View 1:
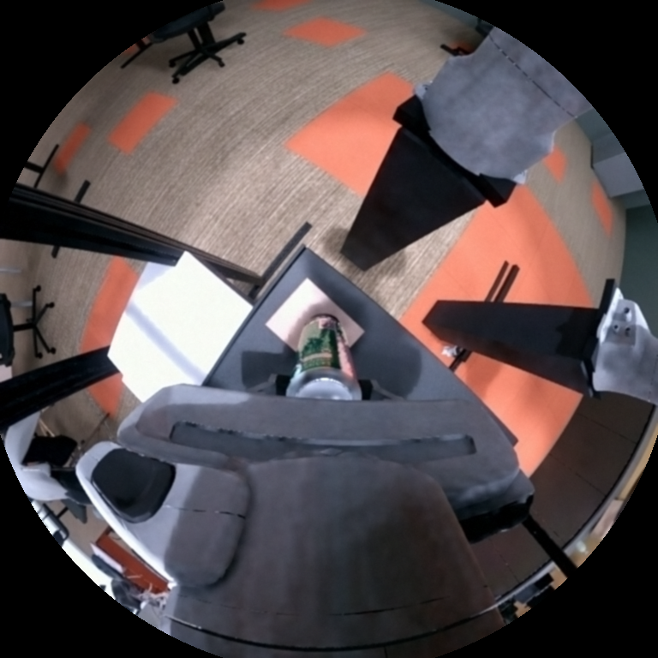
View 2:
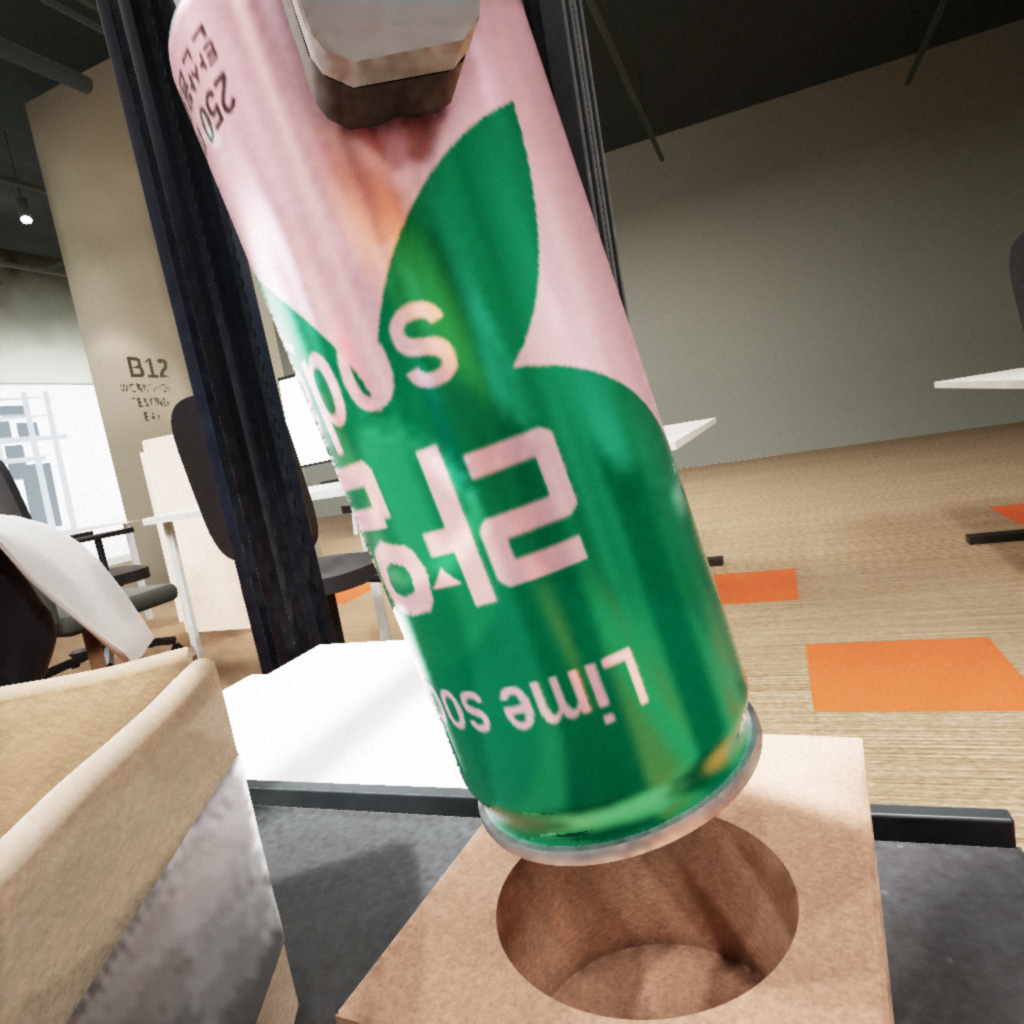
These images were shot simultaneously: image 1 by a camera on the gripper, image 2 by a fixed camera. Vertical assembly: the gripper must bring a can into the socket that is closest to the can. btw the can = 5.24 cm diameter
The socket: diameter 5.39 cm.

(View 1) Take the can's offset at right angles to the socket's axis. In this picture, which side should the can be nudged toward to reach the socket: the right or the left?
It should be nudged toward the right.

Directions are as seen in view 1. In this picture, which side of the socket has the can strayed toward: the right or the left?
It has strayed toward the left.

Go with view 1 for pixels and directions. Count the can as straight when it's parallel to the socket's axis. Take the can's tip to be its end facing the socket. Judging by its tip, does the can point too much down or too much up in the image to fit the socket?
up
